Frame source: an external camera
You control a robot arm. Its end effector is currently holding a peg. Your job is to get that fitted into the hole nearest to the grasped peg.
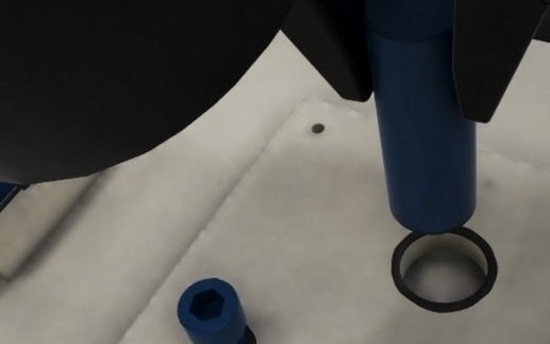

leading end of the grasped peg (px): (432, 201)
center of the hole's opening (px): (442, 265)
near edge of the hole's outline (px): (446, 303)
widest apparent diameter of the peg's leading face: 87 px
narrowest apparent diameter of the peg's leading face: 67 px
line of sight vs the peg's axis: 37°
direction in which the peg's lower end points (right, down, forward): [0.25, 0.64, 0.73]
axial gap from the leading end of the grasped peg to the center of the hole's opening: 26 mm
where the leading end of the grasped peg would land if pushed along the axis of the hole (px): (439, 275)
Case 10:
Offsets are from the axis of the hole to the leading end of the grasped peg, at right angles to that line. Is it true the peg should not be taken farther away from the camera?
No
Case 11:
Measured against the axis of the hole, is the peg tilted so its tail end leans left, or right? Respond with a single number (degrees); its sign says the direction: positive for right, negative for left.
1
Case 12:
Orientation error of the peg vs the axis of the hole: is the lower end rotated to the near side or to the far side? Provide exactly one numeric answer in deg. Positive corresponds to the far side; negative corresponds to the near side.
0
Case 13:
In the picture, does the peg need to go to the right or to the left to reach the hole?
It needs to go to the right.
